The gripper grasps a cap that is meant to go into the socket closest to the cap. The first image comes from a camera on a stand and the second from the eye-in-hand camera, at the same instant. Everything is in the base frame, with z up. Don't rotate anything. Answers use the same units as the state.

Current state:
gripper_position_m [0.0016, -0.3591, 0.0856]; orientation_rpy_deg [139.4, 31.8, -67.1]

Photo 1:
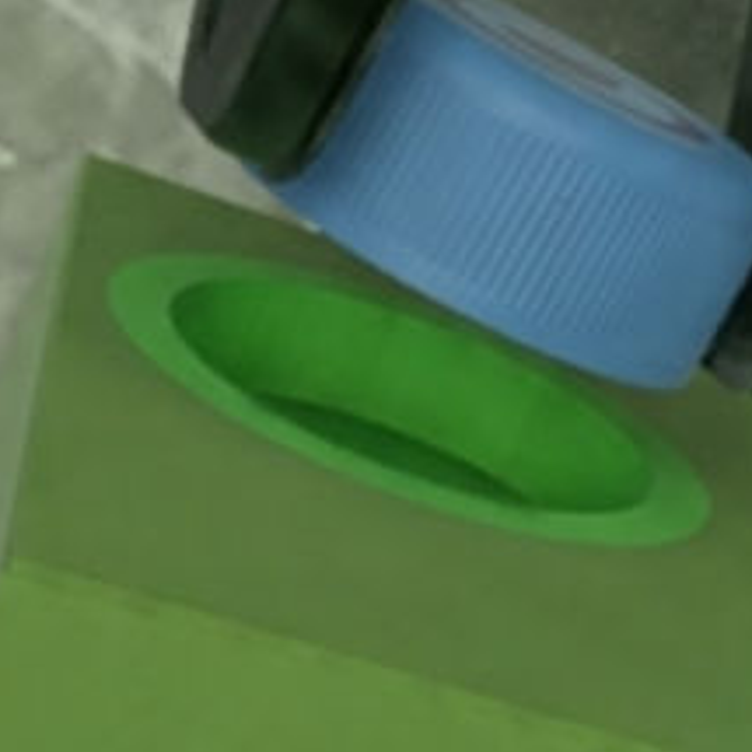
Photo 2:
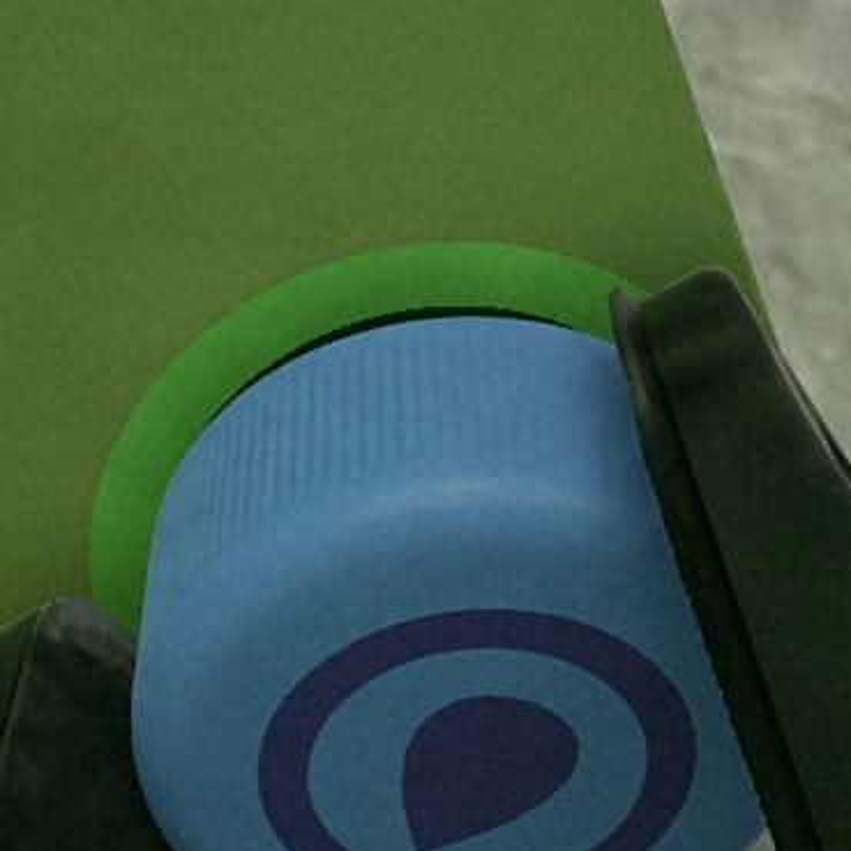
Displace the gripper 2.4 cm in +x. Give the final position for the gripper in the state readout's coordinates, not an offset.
[0.0256, -0.3591, 0.0856]
